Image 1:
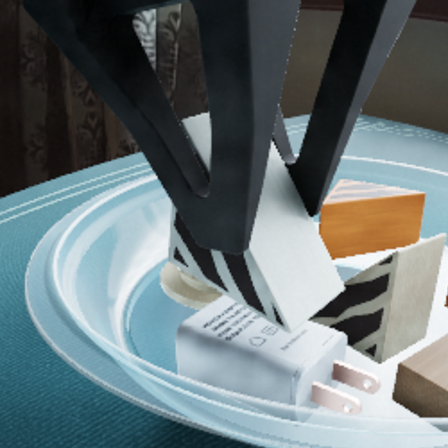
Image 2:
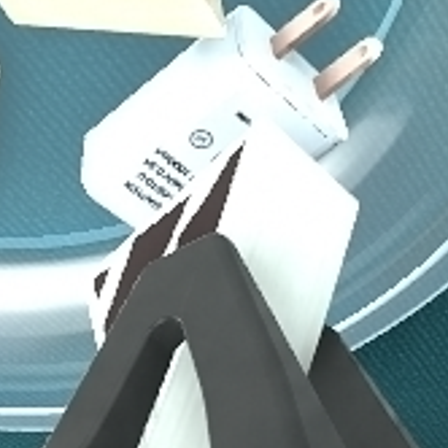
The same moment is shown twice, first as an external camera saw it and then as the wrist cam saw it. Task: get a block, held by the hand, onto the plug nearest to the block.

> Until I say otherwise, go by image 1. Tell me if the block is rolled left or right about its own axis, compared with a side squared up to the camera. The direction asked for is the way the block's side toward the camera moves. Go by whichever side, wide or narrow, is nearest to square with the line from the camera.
Left
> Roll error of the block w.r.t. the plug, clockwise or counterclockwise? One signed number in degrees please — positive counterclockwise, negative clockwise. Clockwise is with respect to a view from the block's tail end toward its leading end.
-3
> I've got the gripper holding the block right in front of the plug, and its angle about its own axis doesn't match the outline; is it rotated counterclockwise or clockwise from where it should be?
It's rotated 3° clockwise from where it should be.
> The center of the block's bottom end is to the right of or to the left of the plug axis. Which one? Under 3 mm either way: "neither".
neither
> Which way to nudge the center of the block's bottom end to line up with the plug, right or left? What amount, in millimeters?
Right, 1.6 mm
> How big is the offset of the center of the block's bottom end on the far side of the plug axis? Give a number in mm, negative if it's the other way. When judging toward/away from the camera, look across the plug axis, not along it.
-0.7
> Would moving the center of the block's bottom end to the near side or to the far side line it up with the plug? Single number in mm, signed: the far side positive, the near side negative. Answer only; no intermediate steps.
+0.7
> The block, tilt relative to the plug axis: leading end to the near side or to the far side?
Far side
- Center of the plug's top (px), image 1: (261, 327)
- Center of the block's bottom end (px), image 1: (256, 275)
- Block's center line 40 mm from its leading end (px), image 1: (283, 142)
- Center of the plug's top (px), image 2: (214, 169)
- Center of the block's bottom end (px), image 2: (223, 240)
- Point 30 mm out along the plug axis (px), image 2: (227, 289)
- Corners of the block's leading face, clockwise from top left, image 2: (80, 279), (263, 112), (358, 201), (189, 348)
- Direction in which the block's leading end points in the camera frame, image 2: [-0.29, -0.43, 0.86]
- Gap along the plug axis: 17.2 mm
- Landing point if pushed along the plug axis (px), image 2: (216, 176)
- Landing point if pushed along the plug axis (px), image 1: (255, 328)
